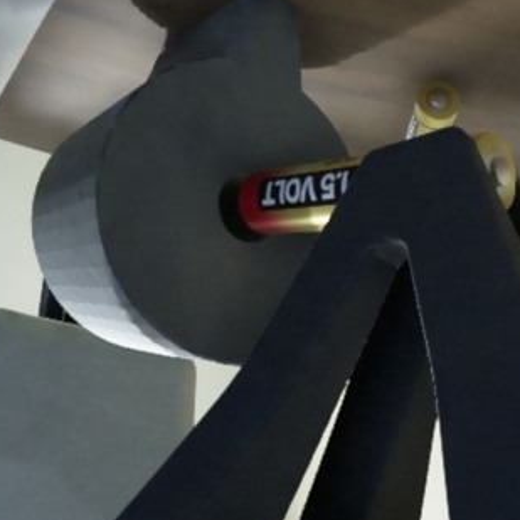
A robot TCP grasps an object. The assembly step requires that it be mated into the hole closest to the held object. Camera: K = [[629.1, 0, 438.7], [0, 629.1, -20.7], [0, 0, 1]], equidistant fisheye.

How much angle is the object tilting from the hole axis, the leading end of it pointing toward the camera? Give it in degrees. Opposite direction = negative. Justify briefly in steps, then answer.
Leading end at (261, 202)
30 mm back along its center line: (409, 185)
If it were straight, that would be at (388, 169)
The difference has a component of 17.6 px away from the camera
At about 5.25 px/mm, that's 17.6 / 5.25 = 3.4 mm
Its rear end leans asin(3.4 / 30) = 7° that way, so its leading end points toward the camera
Final answer: 7

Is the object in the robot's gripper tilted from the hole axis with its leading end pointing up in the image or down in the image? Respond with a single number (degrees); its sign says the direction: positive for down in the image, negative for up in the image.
-6

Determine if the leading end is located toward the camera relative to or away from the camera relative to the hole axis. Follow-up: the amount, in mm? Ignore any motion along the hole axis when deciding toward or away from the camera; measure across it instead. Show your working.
Leading end at (261, 202), hole at (249, 207)
Gap along the axis ≈ 1.0 mm
Pushed straight in, it lands at (257, 203)
Its miss has a component of 9.7 px away from the camera
Scale that way ≈ 5.05 px/mm
Offset = 9.7 / 5.05 = 1.9 mm
Final answer: away, 1.9 mm
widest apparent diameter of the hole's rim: 71 px
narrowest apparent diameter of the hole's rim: 58 px
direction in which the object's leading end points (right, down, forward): [-0.83, 0.29, 0.48]
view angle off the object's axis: 41 degrees
